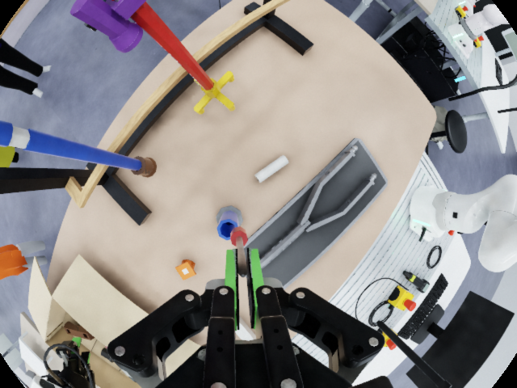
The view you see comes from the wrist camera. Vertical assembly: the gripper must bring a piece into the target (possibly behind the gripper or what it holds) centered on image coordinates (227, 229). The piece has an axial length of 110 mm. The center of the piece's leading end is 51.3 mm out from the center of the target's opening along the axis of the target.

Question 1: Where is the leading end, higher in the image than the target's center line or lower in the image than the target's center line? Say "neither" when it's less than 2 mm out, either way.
higher
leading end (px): [238, 234]
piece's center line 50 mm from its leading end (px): [240, 247]
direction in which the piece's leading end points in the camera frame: [-0.12, -0.07, 0.99]
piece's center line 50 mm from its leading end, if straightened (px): [239, 248]
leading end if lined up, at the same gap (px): [226, 240]
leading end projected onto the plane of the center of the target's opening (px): [238, 224]
